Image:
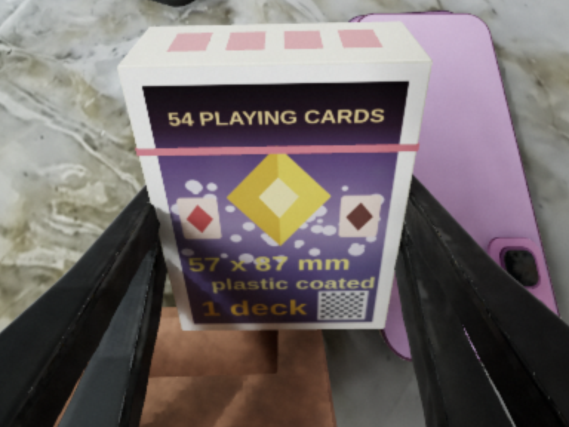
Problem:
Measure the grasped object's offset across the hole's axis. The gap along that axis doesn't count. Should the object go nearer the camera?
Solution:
No
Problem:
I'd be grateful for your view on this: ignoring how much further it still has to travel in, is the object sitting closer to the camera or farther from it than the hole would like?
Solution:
closer
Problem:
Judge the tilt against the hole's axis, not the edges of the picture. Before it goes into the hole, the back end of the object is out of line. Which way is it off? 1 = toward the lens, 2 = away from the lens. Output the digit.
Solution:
1
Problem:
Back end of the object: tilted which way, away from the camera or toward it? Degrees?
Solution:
Toward the camera, 30°
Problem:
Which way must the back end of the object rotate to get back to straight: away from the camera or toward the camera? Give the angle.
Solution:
Away from the camera, 30°
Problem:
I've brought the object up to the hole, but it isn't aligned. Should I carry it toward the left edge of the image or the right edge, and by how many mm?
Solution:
The left edge, 34.3 mm
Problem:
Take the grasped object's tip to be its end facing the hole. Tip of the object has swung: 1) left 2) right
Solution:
2
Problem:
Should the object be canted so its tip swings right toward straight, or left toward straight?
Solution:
Left
